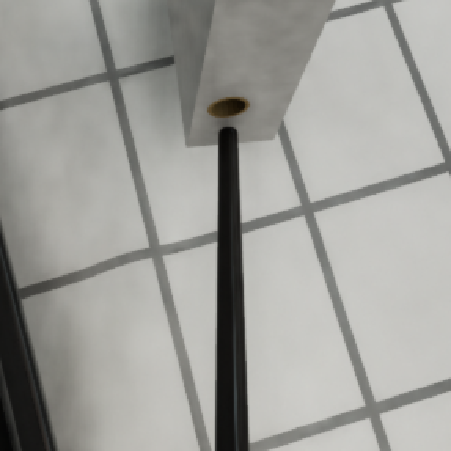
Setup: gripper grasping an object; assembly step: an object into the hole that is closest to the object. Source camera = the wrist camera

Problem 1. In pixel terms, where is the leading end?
(228, 129)
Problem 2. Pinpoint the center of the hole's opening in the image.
(228, 107)
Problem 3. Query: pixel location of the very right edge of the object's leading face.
(238, 129)
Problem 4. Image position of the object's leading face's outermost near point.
(227, 124)
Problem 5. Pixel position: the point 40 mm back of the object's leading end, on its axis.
(230, 336)
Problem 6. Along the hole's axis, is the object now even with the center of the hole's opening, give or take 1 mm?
yes
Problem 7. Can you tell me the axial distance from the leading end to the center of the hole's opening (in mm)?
0.4 mm
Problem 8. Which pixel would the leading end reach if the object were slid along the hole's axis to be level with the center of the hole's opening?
(227, 128)
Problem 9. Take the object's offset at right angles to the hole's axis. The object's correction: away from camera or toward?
Toward the camera.
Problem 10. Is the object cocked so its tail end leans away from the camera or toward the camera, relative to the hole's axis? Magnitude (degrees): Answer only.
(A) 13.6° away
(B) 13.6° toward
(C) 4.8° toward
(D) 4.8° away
C
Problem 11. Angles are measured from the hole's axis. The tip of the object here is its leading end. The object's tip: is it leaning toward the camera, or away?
away
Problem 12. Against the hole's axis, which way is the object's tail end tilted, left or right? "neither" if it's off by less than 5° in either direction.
left
